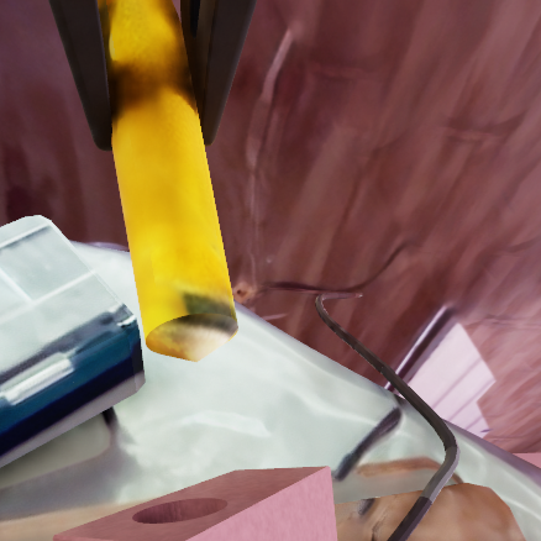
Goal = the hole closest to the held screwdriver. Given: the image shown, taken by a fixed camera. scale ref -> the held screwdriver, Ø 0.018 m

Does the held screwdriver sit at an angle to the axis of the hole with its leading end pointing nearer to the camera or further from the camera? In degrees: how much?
13 degrees nearer
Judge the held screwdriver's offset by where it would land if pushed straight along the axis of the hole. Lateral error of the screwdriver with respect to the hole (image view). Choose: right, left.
Right
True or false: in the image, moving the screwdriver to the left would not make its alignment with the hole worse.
True
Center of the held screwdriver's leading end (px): (196, 362)
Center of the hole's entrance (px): (180, 509)
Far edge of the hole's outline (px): (180, 500)
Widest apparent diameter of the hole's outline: 97 px
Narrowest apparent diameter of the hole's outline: 21 px
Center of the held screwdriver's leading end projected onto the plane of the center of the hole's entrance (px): (216, 503)
